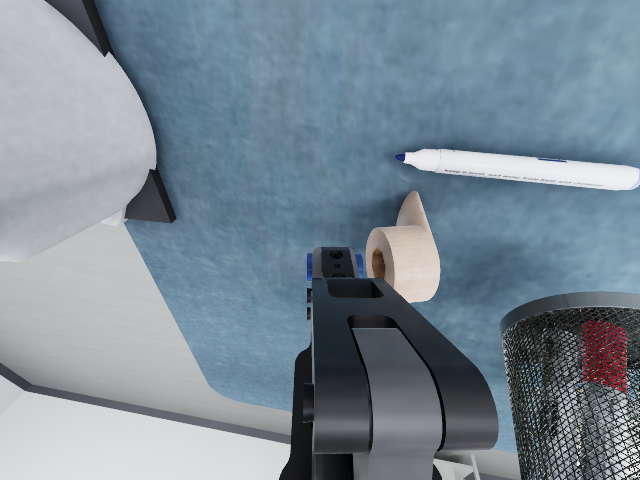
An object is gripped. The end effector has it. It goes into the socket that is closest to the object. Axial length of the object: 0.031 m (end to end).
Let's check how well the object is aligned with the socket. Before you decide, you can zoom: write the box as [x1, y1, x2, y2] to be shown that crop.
[280, 190, 400, 310]
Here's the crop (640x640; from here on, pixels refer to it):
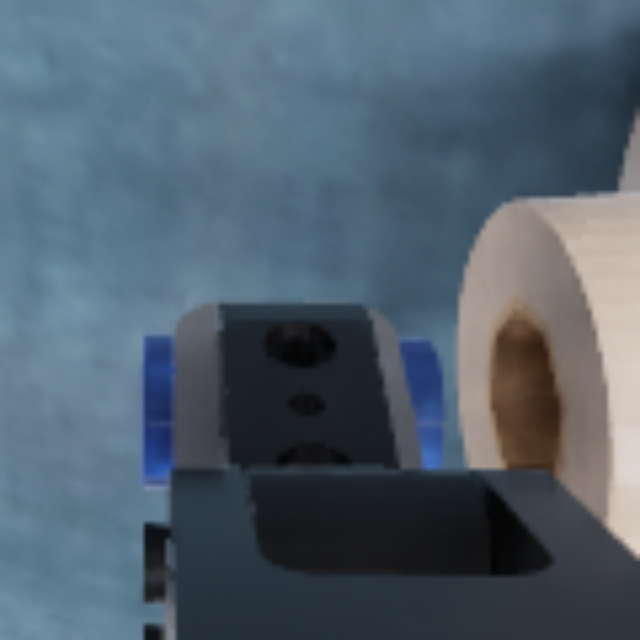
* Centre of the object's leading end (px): (430, 410)
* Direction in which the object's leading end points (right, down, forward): [1.00, 0.00, 0.05]
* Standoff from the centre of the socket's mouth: 12.0 mm
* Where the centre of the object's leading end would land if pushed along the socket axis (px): (535, 402)
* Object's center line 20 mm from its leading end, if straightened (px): (248, 424)
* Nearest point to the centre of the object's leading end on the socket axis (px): (420, 412)
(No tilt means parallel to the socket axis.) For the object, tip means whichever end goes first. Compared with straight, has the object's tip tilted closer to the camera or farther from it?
Closer to the camera.
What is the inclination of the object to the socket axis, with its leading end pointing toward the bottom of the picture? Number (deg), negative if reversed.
4.2
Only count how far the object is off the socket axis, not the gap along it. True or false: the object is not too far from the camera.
True
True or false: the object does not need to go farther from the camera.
False
